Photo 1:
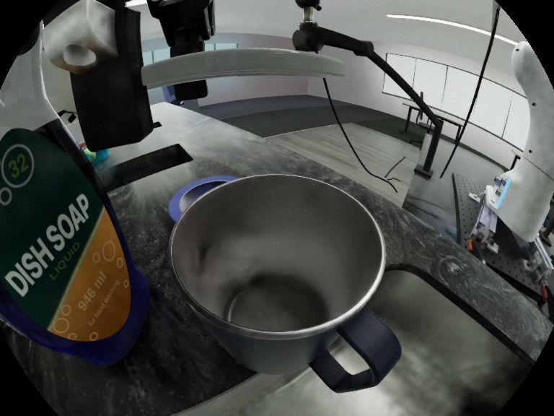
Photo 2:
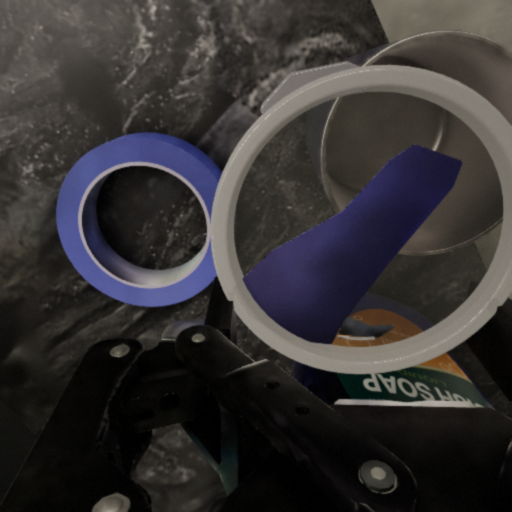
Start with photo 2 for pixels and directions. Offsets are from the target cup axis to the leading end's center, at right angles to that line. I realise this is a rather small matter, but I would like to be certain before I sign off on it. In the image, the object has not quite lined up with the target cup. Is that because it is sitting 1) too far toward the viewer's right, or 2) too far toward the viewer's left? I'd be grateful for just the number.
2
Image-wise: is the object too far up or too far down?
Too far down
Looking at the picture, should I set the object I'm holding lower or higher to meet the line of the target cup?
higher
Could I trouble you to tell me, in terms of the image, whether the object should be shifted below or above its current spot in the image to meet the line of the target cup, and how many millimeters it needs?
Above, 16.9 mm
